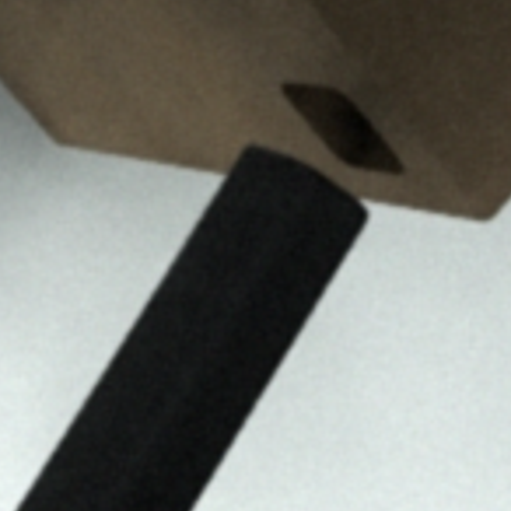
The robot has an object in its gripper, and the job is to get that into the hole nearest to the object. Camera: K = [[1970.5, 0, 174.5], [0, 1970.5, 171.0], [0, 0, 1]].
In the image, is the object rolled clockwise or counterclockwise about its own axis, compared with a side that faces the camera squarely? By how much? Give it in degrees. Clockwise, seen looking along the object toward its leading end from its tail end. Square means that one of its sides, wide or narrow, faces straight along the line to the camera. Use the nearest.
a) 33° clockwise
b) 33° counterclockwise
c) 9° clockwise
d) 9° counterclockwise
a
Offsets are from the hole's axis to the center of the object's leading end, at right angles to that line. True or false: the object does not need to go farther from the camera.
False
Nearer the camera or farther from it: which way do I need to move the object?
Farther from it.
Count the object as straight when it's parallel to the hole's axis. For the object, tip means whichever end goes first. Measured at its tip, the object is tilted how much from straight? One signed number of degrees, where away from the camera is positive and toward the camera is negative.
-10°
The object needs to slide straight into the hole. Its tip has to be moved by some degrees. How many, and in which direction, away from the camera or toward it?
10 degrees, away from the camera.
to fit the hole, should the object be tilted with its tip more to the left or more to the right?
right
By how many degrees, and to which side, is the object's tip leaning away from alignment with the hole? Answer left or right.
10 degrees, left
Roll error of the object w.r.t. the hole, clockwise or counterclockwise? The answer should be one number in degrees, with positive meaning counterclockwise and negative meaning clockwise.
-5
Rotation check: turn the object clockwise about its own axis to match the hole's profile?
no
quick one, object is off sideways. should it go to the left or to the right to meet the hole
to the left
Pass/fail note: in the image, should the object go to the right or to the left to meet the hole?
To the left
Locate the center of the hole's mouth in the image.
(342, 128)
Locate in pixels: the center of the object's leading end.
(311, 174)
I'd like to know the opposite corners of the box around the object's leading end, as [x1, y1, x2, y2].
[249, 138, 373, 210]
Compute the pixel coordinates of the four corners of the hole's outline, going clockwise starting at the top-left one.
(272, 81), (341, 87), (414, 177), (343, 166)
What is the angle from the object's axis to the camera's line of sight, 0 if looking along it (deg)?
83°
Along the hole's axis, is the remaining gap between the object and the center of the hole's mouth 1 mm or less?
no
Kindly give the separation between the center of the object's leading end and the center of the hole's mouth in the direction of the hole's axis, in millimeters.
6.4 mm
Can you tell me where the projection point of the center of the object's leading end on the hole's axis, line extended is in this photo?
(292, 183)
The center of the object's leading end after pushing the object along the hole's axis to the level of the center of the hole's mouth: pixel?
(362, 118)
